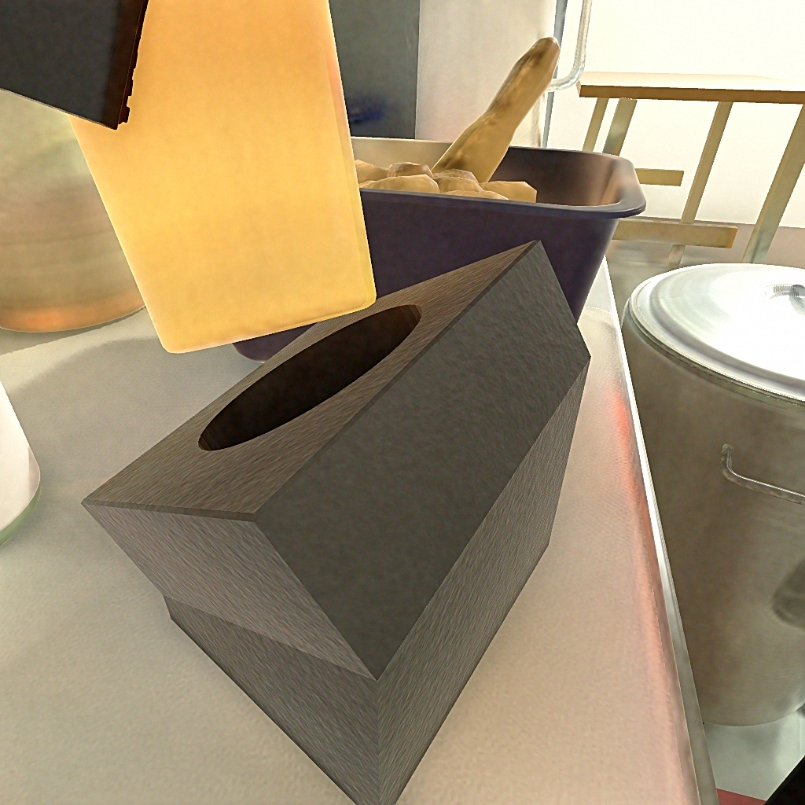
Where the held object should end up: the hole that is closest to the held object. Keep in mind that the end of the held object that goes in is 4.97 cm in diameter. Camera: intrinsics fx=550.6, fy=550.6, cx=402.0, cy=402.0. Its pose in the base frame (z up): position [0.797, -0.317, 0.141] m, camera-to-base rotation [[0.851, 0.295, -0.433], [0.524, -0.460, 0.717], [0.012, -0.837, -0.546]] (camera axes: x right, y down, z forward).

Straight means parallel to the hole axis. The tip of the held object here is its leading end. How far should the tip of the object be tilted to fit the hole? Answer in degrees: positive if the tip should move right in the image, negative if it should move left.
+17°
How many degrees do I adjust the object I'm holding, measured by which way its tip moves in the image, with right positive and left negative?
17°
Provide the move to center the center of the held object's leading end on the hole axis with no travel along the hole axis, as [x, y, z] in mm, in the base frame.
[2.9, -1.1, 1.6]
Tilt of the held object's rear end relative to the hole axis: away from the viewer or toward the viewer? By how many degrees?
Away, 9 degrees
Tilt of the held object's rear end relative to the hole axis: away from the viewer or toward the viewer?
Away
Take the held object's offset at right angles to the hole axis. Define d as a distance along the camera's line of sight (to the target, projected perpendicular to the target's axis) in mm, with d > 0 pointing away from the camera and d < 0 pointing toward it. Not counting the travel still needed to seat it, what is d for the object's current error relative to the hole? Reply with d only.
3.3
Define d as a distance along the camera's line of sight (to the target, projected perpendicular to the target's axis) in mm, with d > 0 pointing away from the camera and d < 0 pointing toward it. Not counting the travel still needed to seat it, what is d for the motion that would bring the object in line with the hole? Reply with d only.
-3.3
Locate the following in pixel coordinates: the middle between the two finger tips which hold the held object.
(151, 152)
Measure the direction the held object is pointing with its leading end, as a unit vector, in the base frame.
[0.43, -0.21, -0.88]
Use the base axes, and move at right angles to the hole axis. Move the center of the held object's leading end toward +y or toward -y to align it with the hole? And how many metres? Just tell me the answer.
-y, 0.0011 m
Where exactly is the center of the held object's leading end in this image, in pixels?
(276, 329)
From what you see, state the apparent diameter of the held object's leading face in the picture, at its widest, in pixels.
216 px
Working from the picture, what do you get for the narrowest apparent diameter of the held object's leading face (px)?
8 px
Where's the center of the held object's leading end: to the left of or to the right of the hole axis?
Left
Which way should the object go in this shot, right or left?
It should go right.
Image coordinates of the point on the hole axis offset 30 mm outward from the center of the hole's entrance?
(229, 246)
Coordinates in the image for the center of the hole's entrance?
(310, 370)
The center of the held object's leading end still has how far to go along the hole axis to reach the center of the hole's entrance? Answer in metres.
0.0110 m
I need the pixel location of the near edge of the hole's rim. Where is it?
(328, 398)
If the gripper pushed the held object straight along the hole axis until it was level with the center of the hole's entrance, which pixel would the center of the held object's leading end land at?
(303, 371)
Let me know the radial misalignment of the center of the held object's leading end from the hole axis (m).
0.0035 m
